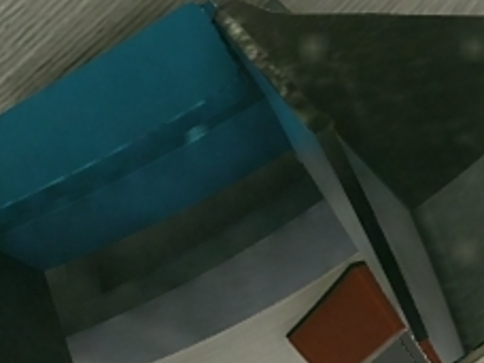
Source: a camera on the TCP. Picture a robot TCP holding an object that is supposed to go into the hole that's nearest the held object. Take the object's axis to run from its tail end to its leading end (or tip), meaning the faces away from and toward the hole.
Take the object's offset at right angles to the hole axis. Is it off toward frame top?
Yes
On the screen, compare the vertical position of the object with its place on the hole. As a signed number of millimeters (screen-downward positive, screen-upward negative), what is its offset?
-5 mm
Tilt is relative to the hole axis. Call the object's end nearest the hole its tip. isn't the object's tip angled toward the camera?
no
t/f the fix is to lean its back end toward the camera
false
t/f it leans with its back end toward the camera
true
